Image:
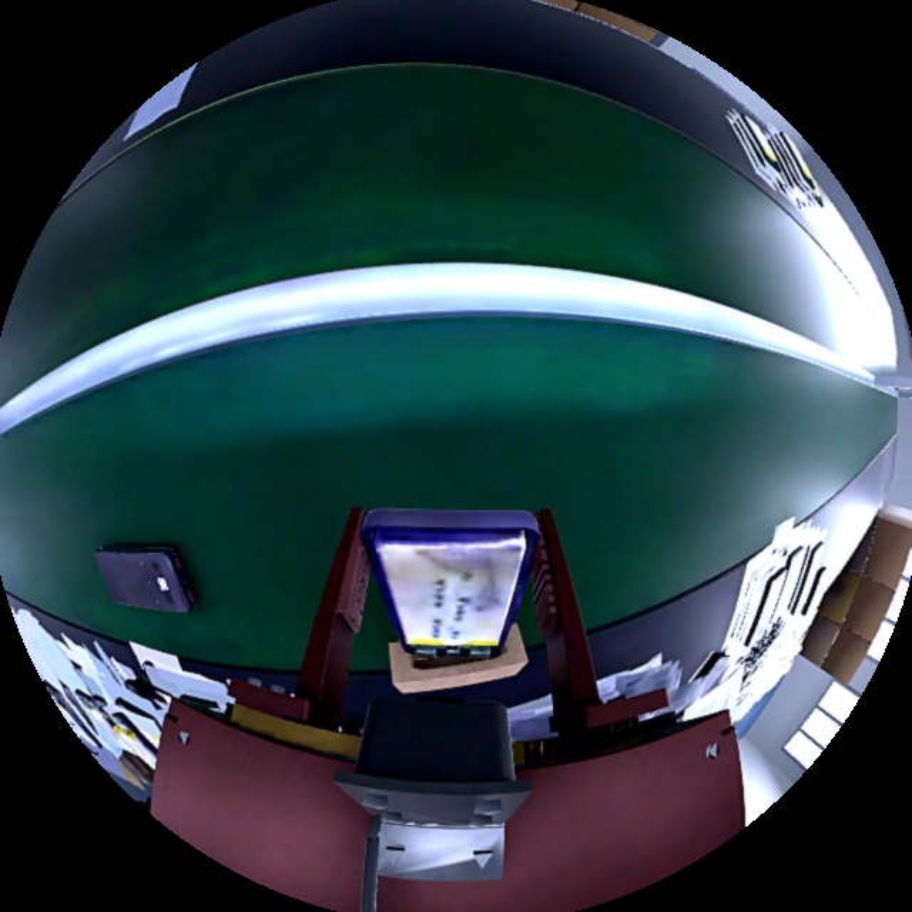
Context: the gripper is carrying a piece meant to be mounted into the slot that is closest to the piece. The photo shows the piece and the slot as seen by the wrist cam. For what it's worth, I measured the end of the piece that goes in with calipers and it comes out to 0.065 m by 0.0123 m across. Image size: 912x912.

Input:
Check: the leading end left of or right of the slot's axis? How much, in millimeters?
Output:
4.1 mm left
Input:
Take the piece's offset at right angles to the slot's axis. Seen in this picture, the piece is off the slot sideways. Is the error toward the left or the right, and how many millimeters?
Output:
Toward the left, 4.1 mm
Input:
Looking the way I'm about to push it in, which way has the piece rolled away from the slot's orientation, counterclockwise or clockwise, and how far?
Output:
Clockwise, 11°.
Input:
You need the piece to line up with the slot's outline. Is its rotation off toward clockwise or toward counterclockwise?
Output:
It's off toward clockwise.
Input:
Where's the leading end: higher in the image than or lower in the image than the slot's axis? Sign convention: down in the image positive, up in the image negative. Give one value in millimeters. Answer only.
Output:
-2.4
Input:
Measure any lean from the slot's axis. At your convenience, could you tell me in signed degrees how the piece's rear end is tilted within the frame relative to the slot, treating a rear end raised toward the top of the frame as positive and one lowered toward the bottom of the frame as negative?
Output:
+4°
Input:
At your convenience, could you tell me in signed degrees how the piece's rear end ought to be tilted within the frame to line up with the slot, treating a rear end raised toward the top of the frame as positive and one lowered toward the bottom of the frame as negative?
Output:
-4°
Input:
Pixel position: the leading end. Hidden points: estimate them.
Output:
(452, 651)
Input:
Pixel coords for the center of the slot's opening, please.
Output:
(458, 654)
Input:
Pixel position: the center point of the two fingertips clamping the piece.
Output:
(450, 527)
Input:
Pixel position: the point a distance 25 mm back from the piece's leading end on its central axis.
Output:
(452, 639)
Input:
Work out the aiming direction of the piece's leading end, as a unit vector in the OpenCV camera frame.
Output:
[0.00, 0.80, 0.60]
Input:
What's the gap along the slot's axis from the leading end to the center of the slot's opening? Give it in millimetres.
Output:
Unclear when looking along the axis: probably 0 to 17 mm. A look from the side would settle it.
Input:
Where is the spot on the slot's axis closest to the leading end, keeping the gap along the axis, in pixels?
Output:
(458, 654)
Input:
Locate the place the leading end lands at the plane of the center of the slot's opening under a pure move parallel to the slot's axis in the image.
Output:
(452, 651)
